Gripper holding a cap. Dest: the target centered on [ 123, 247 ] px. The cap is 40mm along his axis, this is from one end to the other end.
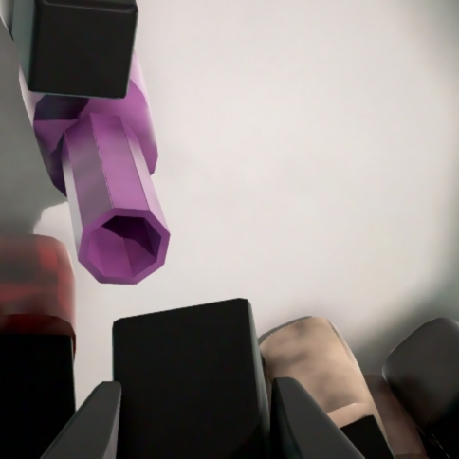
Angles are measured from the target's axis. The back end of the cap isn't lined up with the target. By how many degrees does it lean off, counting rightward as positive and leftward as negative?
-9°
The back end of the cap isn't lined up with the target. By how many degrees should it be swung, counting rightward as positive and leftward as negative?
+9°
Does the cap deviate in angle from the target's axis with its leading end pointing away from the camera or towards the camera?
away
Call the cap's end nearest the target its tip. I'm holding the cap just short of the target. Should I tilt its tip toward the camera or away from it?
Toward the camera.
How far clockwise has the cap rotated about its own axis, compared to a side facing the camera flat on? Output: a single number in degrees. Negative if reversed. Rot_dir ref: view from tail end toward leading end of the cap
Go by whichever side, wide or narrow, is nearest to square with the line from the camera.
-7
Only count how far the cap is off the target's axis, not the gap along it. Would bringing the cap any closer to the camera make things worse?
No
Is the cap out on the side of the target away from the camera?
Yes
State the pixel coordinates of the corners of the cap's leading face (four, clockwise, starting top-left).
[109, 319], [249, 295], [268, 403], [138, 425]
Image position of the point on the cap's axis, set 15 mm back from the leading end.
[196, 438]
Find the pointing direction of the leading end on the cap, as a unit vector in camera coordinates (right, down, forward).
[-0.07, -0.46, 0.89]
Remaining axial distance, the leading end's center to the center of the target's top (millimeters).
22 mm
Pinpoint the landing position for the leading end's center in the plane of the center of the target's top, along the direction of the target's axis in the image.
[164, 276]
